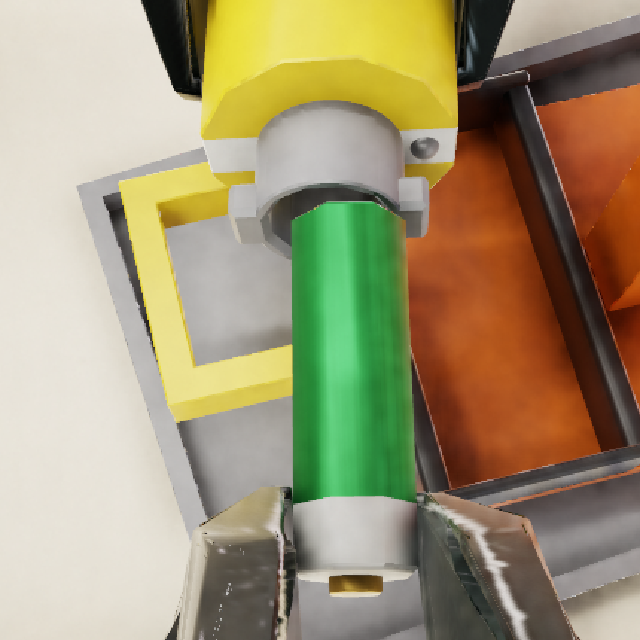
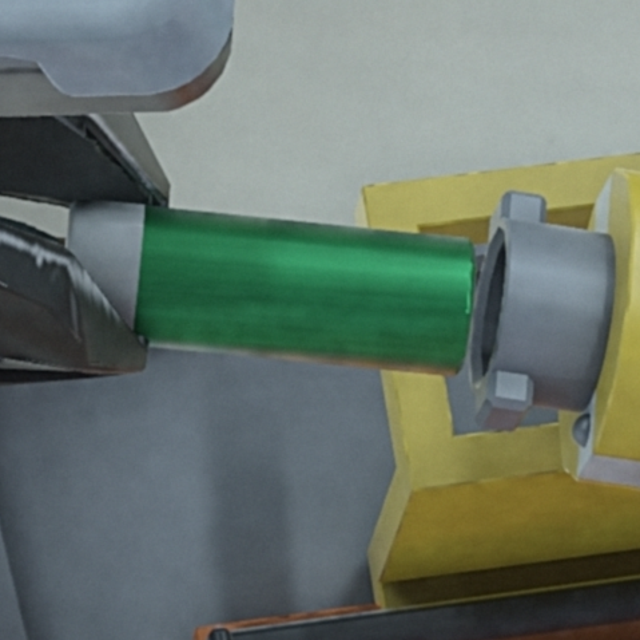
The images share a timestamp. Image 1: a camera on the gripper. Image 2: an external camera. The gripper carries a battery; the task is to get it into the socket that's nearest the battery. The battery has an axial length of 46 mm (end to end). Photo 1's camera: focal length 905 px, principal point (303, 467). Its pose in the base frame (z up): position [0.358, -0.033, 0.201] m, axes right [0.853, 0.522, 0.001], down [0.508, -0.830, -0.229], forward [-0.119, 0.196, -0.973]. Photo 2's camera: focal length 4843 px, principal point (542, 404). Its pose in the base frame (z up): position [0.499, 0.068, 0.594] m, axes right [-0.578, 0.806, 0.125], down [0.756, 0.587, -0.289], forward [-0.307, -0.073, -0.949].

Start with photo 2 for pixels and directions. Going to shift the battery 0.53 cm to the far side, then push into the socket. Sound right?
No. Tilt the battery's rear end 3° toward the top of the picture and 4° to the near side, pivoting on its leading end. Then make that move, and push it straight in.
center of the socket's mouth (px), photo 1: (328, 227)
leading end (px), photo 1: (347, 226)
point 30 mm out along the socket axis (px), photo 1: (326, 441)
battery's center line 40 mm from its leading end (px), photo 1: (354, 542)
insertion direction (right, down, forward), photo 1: [0.02, -0.95, 0.31]
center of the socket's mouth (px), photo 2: (488, 306)
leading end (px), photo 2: (468, 308)
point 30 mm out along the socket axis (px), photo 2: (219, 264)
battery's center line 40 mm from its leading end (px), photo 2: (100, 271)
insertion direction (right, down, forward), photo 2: [0.97, 0.15, 0.17]
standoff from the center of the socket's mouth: 0.30 cm
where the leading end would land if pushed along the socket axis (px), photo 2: (495, 312)
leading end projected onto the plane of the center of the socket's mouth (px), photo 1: (347, 206)

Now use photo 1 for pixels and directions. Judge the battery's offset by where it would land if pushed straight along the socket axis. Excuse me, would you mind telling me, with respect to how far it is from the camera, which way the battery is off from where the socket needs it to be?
Too near the camera
